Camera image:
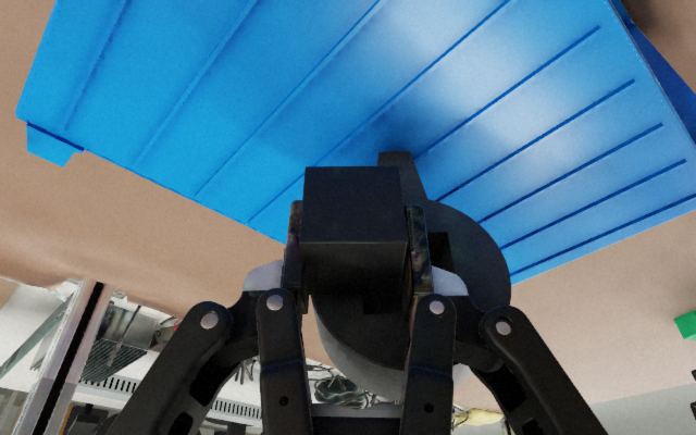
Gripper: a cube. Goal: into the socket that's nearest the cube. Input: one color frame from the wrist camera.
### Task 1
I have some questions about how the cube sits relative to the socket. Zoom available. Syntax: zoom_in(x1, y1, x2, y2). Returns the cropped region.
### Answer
zoom_in(160, 90, 470, 400)
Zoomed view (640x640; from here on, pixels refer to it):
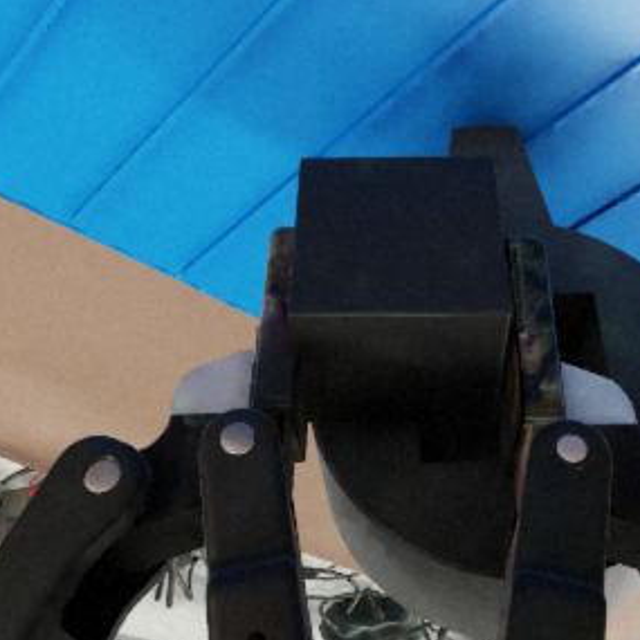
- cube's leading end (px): [398, 344]
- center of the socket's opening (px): [512, 372]
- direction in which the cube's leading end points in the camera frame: [0.01, 0.63, 0.78]
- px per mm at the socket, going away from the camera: 4.4
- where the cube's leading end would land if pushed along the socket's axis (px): [398, 349]
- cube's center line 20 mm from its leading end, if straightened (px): [395, 283]

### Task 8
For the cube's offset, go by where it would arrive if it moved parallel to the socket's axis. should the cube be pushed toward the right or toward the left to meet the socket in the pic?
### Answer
toward the right

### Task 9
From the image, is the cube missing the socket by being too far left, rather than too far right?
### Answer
Yes

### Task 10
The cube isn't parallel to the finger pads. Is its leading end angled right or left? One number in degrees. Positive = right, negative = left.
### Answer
0

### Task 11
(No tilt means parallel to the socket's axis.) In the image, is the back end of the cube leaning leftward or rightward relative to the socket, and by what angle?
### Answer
Rightward, 2°

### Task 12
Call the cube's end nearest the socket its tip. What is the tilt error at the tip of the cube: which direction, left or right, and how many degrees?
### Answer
Left, 2°

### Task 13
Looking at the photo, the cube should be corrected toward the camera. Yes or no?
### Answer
Yes
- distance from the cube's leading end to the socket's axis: 23 mm
